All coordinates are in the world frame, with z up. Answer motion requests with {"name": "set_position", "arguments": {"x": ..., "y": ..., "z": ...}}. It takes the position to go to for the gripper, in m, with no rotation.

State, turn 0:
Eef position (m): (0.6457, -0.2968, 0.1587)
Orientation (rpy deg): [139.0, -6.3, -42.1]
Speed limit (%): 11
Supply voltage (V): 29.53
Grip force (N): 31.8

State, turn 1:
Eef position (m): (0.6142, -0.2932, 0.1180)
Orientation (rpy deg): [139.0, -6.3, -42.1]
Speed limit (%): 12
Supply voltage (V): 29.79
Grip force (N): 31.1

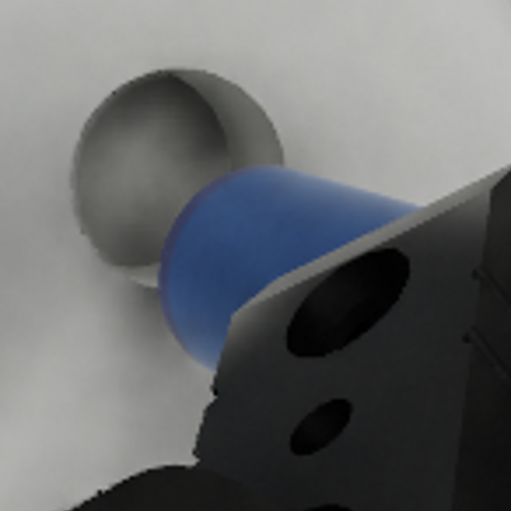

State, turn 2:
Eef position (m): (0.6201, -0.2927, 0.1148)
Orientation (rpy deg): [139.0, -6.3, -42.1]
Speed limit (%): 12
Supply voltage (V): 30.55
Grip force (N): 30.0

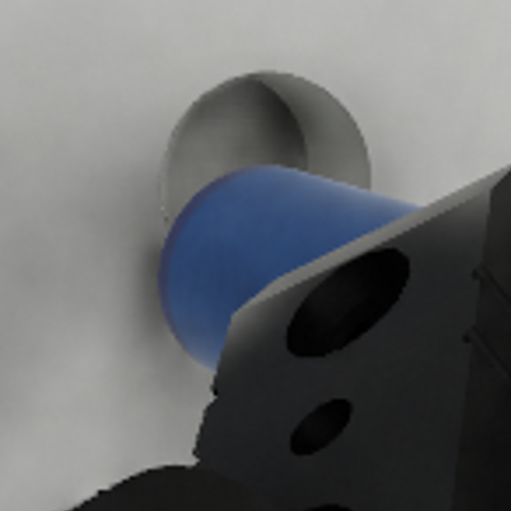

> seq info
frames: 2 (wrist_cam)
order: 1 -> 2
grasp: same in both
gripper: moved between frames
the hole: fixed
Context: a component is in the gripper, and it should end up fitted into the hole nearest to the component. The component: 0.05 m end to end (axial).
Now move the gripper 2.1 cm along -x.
{"name": "set_position", "arguments": {"x": 0.5991, "y": -0.2927, "z": 0.1148}}
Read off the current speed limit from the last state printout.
12%
